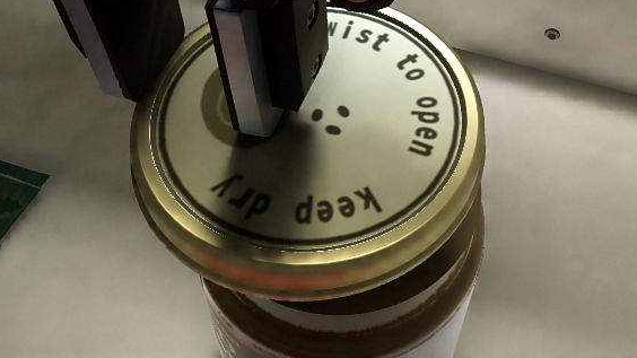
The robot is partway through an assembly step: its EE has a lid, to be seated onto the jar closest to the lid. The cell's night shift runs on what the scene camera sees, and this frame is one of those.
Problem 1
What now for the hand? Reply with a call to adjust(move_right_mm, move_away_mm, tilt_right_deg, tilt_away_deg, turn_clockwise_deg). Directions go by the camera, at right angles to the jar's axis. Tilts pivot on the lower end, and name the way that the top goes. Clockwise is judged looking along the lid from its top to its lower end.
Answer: adjust(6.8, 3.5, 1, 0, 0)
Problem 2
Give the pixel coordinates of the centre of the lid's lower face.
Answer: (314, 134)
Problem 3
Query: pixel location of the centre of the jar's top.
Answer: (344, 179)
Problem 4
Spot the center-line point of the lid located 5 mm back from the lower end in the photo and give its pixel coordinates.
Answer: (313, 120)
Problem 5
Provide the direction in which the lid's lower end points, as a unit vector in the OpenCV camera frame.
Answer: [-0.10, 0.69, 0.71]
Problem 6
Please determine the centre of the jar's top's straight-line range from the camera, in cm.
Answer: 18.0 cm
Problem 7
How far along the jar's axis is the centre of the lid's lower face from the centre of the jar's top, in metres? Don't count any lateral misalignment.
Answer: 0.0228 m
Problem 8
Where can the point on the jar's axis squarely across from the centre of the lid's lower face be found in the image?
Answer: (346, 121)
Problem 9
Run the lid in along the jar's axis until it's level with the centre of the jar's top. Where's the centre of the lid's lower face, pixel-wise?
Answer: (315, 192)
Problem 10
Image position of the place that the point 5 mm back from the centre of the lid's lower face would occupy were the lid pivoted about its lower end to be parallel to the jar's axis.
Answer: (314, 120)
